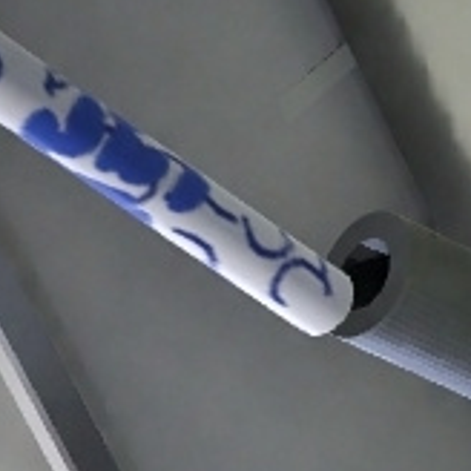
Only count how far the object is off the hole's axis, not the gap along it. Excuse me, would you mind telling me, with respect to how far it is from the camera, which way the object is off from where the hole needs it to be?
Too near the camera
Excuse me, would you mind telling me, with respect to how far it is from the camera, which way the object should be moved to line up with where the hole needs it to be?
Farther from the camera
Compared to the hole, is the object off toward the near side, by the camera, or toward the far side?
Toward the near side, 7 mm.
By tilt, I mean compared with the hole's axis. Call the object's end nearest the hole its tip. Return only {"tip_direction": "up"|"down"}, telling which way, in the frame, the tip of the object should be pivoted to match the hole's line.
{"tip_direction": "up"}
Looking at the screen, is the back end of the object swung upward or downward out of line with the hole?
upward
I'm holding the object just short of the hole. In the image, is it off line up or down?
down
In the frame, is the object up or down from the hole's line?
It's down from the line in the frame.
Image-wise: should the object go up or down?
Up
